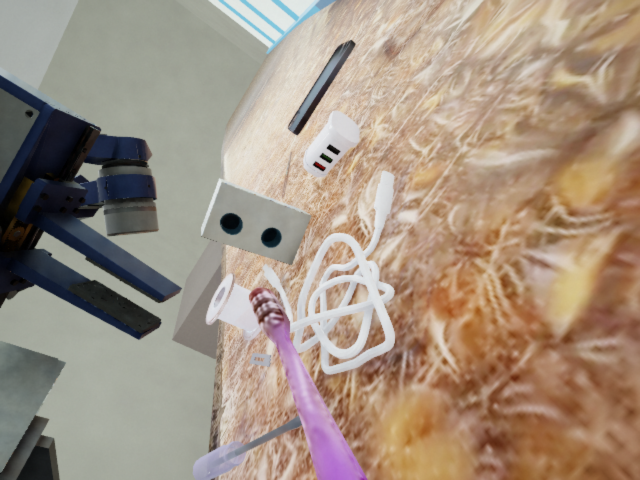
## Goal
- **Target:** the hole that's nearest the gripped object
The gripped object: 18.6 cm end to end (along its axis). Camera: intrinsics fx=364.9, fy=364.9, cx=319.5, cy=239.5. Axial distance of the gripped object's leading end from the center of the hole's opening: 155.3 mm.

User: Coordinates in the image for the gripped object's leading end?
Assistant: (260, 292)

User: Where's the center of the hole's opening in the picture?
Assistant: (231, 224)

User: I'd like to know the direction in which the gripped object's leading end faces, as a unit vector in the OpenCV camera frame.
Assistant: [-0.38, -0.43, 0.82]

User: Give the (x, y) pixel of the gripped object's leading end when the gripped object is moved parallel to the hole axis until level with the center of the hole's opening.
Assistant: (232, 228)

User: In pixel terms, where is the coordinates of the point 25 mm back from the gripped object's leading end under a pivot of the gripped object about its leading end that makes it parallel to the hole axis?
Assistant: (268, 313)

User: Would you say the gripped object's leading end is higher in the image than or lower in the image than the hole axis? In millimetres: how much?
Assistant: 3.7 mm lower

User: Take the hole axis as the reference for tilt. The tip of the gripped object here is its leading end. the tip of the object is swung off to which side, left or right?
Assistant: left

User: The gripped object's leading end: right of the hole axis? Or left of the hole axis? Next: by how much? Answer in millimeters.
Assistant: 0.9 mm right

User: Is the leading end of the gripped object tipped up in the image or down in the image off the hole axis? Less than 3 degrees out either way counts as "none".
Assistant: Up
